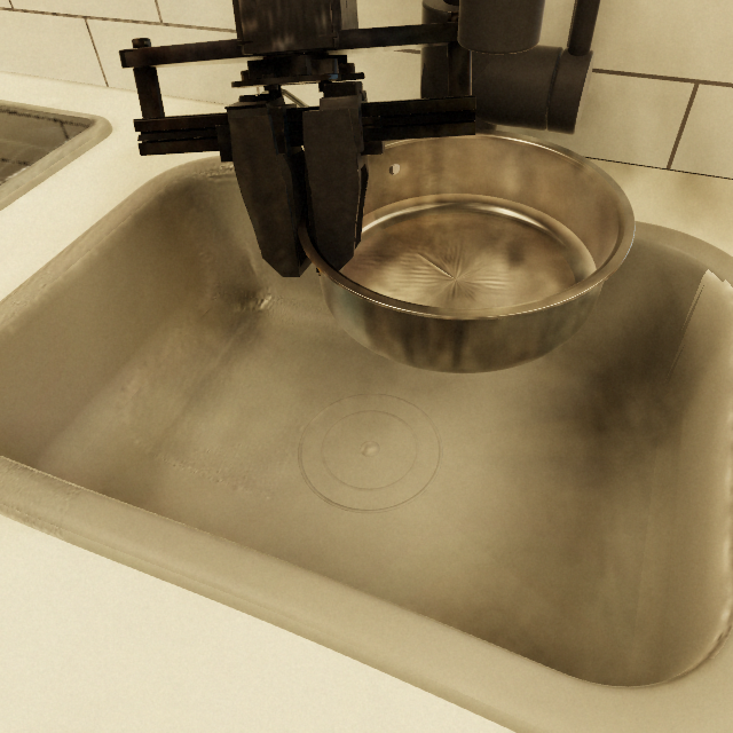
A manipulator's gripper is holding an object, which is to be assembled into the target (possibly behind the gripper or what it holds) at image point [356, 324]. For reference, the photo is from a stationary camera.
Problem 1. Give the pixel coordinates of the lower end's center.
[455, 281]
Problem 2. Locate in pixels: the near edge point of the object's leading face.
[463, 376]
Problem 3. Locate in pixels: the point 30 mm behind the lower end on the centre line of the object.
[461, 202]
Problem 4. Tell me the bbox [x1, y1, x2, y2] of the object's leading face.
[328, 210, 589, 376]
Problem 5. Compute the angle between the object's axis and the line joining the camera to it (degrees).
51 degrees
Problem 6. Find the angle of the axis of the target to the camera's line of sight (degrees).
47 degrees
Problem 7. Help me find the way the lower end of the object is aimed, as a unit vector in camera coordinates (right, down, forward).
[0.06, 0.68, 0.73]
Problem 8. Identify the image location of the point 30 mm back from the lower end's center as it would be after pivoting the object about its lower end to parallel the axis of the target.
[462, 202]
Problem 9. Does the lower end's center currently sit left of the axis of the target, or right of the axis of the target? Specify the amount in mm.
Right, 32.2 mm
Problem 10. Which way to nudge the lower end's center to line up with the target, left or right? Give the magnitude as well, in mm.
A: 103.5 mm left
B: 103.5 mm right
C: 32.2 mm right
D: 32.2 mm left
D
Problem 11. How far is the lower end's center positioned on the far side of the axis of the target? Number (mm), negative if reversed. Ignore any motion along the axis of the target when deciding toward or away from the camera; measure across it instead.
19.4
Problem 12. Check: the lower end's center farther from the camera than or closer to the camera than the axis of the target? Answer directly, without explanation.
Farther
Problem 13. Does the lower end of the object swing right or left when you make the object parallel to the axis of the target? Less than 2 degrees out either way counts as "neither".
neither
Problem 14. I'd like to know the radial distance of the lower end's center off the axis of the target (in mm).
37.6 mm
